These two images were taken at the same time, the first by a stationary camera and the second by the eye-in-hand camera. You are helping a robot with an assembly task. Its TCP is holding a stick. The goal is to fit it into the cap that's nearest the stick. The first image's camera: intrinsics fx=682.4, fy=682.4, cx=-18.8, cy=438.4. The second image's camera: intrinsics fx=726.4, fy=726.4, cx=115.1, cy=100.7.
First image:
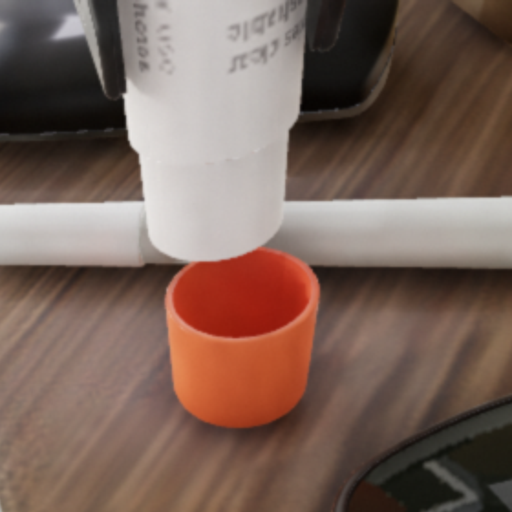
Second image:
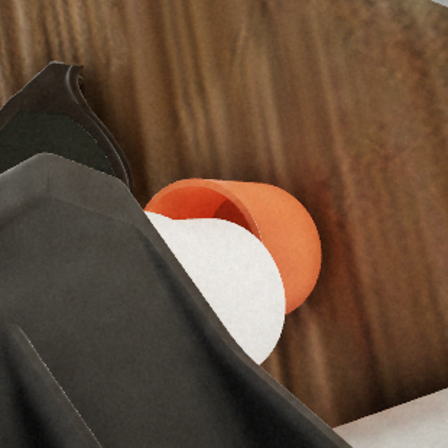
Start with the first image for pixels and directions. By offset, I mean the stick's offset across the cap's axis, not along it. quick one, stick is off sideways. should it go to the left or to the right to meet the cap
to the right
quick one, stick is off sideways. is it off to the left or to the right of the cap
to the left
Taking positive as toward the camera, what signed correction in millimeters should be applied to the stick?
+9.3 mm
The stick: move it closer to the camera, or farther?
Closer
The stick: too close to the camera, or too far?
Too far
